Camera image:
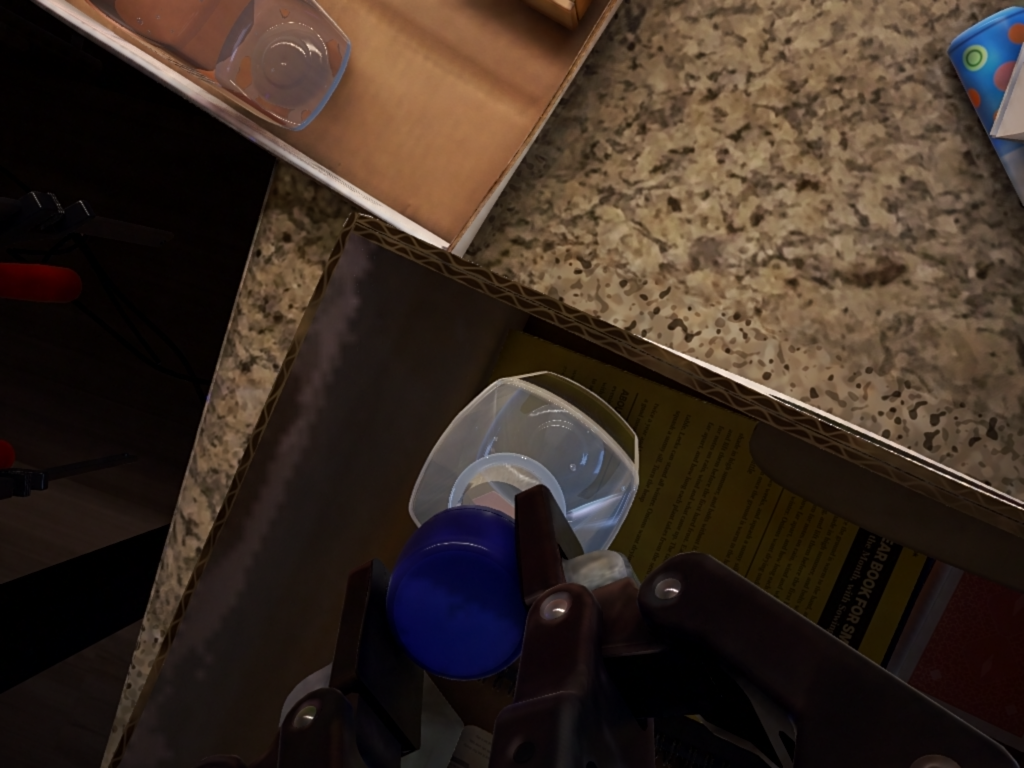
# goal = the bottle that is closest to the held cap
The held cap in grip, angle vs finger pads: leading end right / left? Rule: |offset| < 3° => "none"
none
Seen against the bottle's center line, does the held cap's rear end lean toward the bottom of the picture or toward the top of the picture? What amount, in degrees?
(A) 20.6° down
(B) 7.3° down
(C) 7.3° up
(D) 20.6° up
B
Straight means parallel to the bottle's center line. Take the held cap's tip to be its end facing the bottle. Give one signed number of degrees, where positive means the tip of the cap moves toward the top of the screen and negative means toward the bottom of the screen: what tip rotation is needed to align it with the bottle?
-7.3
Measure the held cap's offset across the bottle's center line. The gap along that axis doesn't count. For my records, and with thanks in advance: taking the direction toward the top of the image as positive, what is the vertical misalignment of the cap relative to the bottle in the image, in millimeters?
-2.8 mm
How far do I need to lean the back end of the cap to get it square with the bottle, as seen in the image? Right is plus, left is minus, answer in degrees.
-3.6°
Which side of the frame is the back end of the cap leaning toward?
Right
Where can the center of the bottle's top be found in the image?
(495, 525)
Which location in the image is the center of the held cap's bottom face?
(473, 570)
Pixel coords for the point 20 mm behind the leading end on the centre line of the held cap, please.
(460, 609)
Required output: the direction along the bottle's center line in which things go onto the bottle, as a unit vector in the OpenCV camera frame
[0.15, -0.03, 0.99]
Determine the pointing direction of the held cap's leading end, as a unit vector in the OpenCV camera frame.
[0.08, -0.16, 0.98]
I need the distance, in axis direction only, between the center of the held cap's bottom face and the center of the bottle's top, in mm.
33.6 mm
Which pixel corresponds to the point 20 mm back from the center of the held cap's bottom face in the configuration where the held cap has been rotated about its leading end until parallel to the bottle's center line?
(454, 596)
